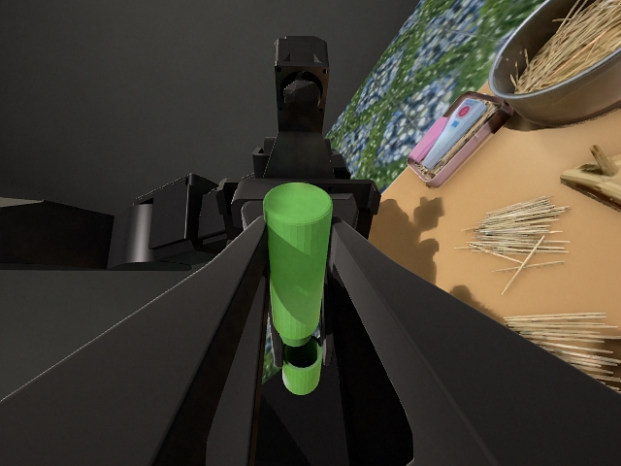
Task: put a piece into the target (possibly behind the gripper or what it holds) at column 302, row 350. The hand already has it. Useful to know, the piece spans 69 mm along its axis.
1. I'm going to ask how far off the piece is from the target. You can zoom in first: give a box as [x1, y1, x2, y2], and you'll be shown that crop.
[230, 240, 440, 450]
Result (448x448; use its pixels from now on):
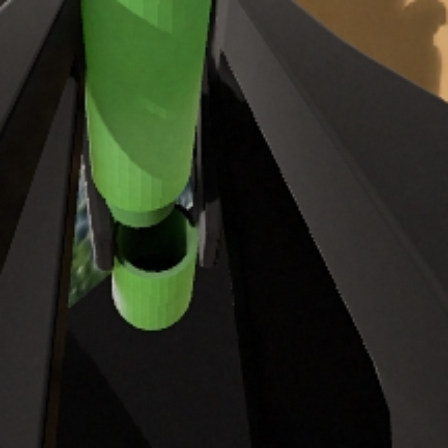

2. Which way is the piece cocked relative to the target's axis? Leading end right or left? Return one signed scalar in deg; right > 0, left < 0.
0

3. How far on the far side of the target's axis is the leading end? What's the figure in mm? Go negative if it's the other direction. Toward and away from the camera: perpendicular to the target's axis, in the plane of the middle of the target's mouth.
1.5

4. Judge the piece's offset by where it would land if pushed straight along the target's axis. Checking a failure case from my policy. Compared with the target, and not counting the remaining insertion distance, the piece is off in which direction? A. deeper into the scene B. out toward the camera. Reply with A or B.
A

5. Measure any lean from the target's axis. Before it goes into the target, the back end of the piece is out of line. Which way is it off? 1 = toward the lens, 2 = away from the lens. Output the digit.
1

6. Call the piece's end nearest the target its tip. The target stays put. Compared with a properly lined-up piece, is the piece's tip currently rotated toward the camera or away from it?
The tip is rotated 4° away from the camera.

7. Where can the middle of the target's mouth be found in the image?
[154, 235]

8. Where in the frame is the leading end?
[140, 192]

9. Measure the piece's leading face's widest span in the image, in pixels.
73

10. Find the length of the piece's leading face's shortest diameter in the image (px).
66

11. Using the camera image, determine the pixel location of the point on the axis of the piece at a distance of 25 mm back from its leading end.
[141, 119]

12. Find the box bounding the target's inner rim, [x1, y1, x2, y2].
[117, 202, 191, 271]

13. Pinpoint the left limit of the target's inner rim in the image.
[116, 234]

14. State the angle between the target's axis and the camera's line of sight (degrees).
29

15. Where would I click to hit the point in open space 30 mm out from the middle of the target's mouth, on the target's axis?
[158, 148]

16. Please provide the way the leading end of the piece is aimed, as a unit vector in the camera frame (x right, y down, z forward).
[-0.04, 0.75, 0.66]

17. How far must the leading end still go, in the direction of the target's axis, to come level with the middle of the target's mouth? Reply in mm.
13.4 mm

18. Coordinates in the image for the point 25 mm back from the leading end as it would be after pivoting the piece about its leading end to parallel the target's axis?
[141, 111]

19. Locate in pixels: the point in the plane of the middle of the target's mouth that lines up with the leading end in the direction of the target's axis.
[139, 228]
